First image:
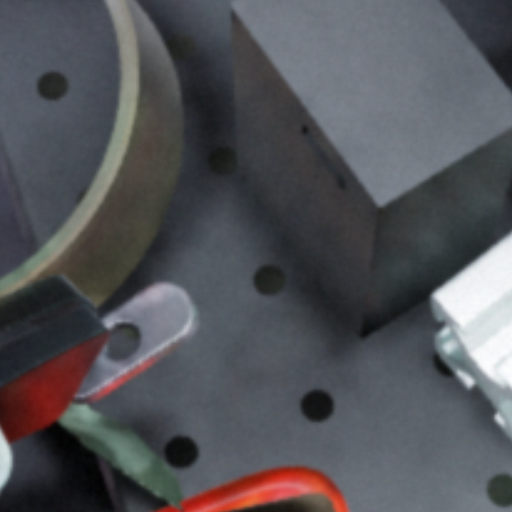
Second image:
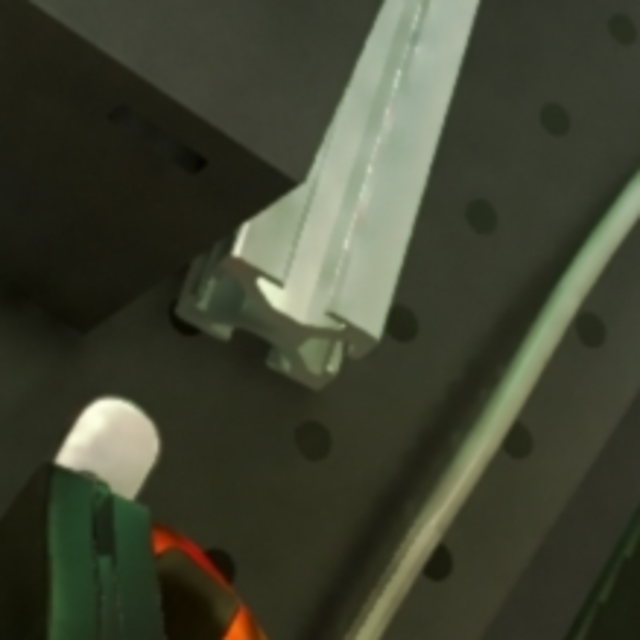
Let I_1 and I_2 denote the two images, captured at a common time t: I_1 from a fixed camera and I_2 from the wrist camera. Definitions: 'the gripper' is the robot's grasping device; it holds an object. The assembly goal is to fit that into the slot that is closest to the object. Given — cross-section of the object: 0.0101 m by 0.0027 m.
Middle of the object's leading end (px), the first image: (190, 299)
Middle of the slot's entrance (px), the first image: (323, 157)
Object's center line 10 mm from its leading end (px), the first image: (133, 335)
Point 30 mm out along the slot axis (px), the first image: (159, 255)
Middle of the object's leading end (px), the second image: (134, 405)
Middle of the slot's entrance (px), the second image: (158, 140)
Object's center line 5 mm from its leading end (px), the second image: (111, 447)
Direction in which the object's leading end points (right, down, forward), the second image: [0.47, -0.83, 0.30]
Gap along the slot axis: 30.3 mm
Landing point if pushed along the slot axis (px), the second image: (238, 178)
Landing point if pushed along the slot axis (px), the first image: (358, 197)

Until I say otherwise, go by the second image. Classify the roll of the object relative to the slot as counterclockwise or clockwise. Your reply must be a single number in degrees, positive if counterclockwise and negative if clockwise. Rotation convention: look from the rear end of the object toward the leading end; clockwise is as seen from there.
5

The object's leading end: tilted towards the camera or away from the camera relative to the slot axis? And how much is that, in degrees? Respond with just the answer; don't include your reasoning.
9° towards

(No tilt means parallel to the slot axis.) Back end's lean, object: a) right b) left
b

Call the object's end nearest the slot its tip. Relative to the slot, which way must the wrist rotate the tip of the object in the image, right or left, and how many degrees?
Left, 5 degrees

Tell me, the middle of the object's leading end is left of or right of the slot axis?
Right

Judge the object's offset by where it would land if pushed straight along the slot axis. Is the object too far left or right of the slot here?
right

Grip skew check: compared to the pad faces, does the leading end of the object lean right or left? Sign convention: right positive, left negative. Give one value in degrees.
10
